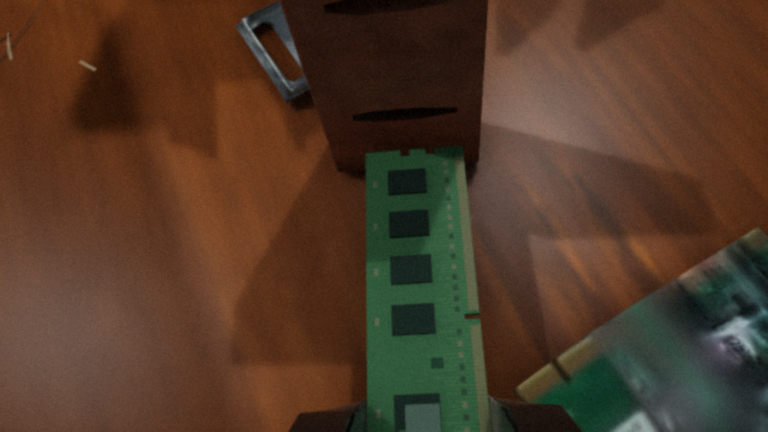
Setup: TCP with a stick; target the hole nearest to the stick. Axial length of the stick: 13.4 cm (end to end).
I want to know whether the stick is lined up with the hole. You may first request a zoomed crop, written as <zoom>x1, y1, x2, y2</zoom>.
<zoom>180, 0, 600, 420</zoom>
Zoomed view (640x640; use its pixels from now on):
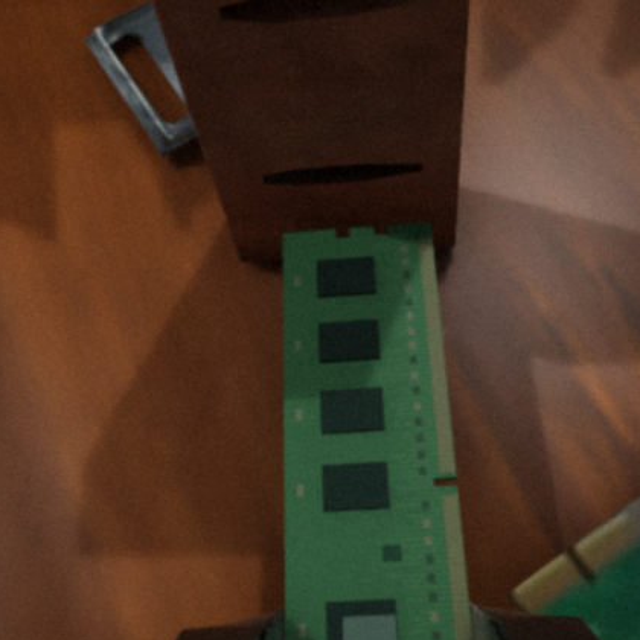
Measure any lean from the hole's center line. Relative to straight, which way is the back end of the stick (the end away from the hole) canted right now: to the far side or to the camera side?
Camera side
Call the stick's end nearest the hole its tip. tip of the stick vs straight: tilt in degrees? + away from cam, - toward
+3°
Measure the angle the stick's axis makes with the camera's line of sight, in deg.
55
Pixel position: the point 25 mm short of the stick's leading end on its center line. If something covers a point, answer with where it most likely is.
x=360, y=336
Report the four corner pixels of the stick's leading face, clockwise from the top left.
x=282, y=231, x=431, y=221, x=431, y=225, x=283, y=235
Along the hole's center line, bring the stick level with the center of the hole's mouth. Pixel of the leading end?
x=354, y=179
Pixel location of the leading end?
x=356, y=228
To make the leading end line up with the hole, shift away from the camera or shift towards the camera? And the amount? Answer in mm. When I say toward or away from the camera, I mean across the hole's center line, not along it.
2 mm towards
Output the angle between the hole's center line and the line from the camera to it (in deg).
54
